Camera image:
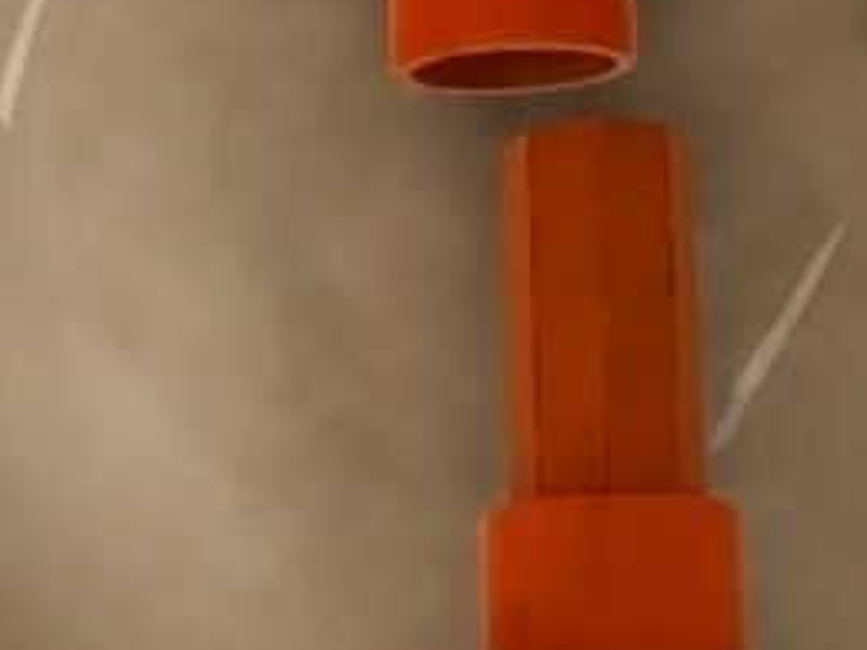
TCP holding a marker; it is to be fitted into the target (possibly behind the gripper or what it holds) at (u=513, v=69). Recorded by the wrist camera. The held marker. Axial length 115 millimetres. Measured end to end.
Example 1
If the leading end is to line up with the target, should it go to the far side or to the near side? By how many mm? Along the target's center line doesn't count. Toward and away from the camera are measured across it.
near side, 1.4 mm

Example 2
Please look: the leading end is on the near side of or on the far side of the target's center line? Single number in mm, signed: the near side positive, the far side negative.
-1.4

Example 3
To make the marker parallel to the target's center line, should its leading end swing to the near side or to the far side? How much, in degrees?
near side, 10°

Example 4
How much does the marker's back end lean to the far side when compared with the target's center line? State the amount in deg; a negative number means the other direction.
-10

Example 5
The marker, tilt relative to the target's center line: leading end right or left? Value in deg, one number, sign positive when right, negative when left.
0

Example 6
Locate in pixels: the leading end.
(596, 147)

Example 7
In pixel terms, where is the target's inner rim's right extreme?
(619, 64)

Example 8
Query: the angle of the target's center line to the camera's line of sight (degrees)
79°

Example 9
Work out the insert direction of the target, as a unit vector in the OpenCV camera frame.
[-0.03, -1.00, 0.05]

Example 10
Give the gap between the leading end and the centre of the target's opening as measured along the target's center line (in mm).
5.7 mm

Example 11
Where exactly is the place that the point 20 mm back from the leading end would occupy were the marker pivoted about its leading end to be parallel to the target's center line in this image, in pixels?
(606, 425)

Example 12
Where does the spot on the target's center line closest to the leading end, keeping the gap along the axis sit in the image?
(516, 148)

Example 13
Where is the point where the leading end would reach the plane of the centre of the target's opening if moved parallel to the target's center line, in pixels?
(593, 69)
